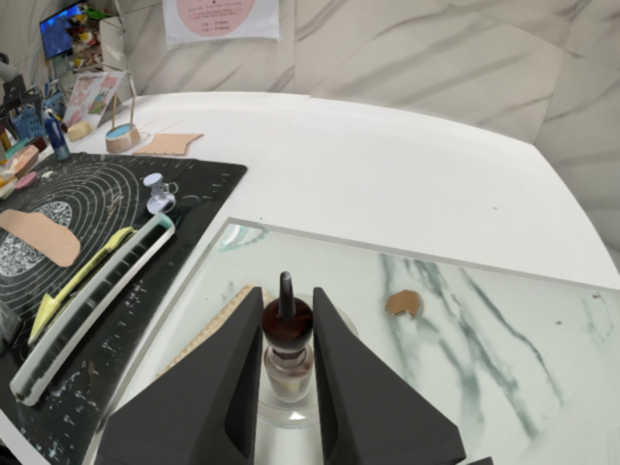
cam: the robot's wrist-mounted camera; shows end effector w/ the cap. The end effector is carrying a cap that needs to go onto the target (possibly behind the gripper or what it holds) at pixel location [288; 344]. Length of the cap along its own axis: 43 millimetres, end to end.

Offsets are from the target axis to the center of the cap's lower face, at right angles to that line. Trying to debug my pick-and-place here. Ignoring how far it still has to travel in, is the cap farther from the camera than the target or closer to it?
Farther
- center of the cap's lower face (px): [288, 332]
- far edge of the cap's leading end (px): [287, 312]
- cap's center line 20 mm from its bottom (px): [287, 310]
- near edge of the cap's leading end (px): [289, 354]
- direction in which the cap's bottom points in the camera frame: [-0.04, 0.70, 0.71]
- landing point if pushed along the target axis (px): [288, 341]
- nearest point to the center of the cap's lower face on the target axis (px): [287, 335]
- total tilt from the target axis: 1°
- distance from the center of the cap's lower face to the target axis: 1.6 mm
